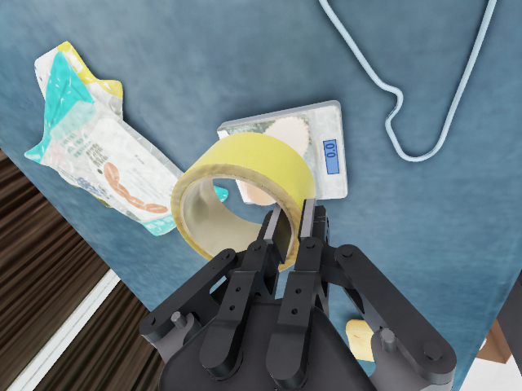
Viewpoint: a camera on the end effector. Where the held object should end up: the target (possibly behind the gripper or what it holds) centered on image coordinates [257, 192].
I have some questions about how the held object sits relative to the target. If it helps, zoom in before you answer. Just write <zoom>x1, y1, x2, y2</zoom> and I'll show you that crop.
<zoom>170, 110, 330, 270</zoom>
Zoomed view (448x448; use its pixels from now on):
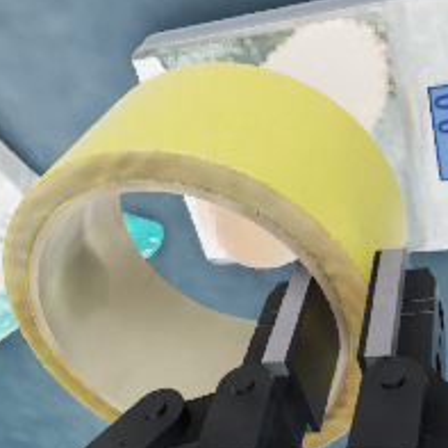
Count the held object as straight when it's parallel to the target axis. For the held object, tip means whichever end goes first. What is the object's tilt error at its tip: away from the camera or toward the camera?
The tip is off by 4° away from the camera.
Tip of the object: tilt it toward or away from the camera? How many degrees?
Toward, 4°
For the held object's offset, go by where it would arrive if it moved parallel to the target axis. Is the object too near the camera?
Yes
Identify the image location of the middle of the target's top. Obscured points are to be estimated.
[245, 231]
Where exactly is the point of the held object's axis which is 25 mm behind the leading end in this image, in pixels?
[215, 266]
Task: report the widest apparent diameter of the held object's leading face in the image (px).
331
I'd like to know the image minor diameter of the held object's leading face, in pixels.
265
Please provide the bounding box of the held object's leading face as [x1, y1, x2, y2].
[89, 61, 406, 343]
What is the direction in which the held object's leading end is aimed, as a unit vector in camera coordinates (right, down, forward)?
[0.27, -0.56, 0.79]
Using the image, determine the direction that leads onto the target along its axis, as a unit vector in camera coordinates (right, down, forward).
[0.26, -0.61, 0.75]
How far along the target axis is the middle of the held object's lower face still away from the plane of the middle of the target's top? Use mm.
12.2 mm
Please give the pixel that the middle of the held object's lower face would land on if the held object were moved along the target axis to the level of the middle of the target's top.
[250, 197]
